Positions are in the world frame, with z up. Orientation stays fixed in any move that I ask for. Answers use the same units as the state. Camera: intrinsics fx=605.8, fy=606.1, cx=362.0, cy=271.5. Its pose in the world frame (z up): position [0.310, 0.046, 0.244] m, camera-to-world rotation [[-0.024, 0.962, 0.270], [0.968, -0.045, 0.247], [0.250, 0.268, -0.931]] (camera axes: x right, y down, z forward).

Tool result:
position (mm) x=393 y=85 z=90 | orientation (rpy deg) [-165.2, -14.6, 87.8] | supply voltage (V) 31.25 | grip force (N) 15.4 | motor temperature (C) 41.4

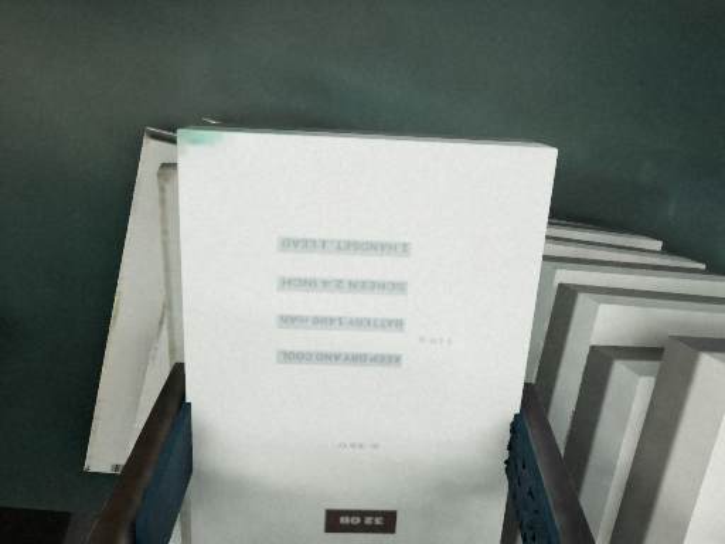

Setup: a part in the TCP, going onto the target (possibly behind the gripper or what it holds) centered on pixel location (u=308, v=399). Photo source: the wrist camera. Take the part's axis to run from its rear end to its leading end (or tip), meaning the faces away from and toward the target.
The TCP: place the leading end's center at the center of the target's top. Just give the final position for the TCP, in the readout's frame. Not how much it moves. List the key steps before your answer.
Now at x=393 y=85 z=90
Move by x=13 y=-10 z=-20
x: 393 + 13 = 406
y: 85 - 10 = 75
z: 90 - 20 = 70
=> x=406 y=75 z=70

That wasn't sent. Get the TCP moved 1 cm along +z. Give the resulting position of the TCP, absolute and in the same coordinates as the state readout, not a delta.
x=393 y=85 z=100
